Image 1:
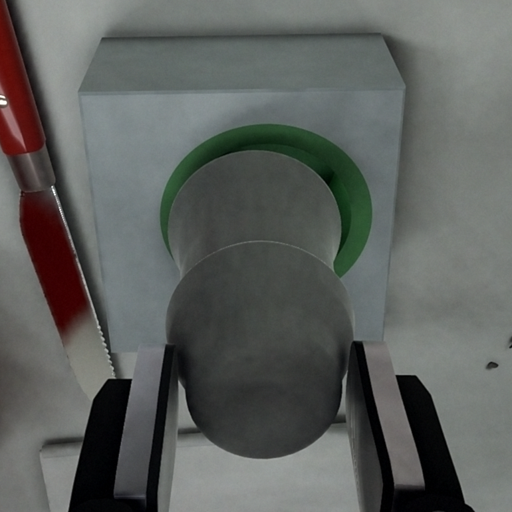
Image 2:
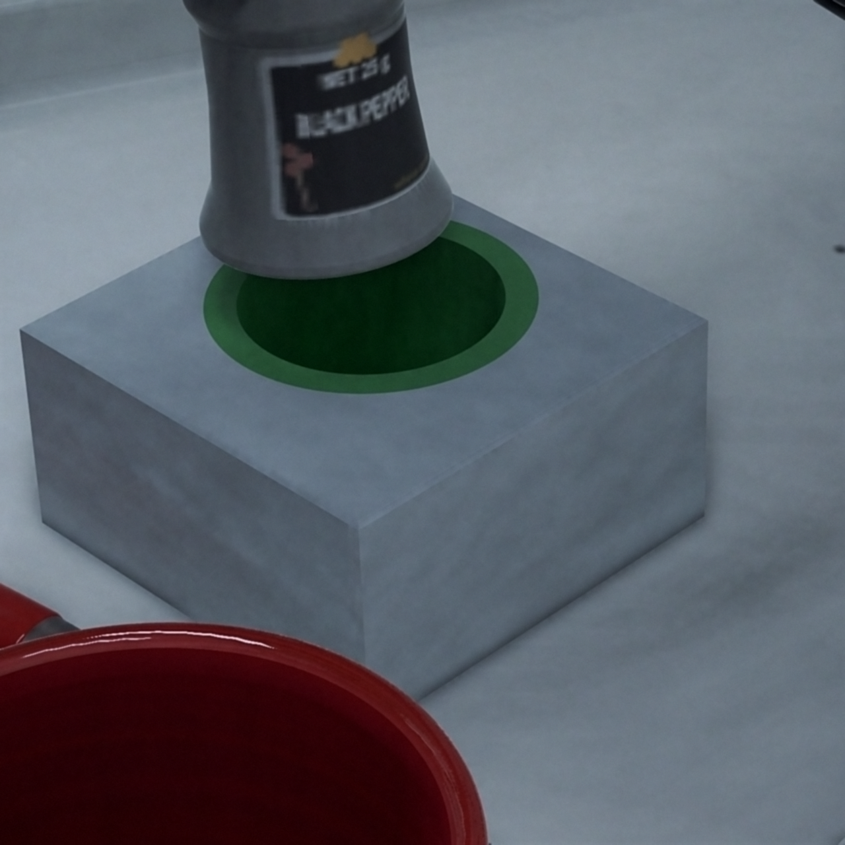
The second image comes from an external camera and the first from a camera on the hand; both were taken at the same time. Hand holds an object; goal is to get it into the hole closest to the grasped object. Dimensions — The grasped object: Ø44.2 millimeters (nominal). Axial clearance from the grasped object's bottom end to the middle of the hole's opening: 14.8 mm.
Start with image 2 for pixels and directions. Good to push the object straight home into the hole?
No. Tilt the object's back end 3.5° right and 4.9° to the near side, pivoting on its leading end. Move the object 6.9 mm right and 2.6 mm to the near side. Then guide it straight in.
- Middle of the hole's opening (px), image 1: (266, 220)
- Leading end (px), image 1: (254, 229)
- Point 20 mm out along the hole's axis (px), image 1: (268, 261)
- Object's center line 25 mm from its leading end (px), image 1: (257, 277)
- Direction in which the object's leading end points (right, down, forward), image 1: [-0.02, -0.40, 0.91]
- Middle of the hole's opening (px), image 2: (370, 299)
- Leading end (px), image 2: (327, 221)
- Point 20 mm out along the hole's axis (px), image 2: (366, 201)
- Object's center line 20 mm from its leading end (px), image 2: (314, 117)
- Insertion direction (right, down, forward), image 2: [0.03, 0.82, 0.57]
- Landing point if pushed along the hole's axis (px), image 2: (331, 293)
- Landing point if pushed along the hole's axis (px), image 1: (253, 200)
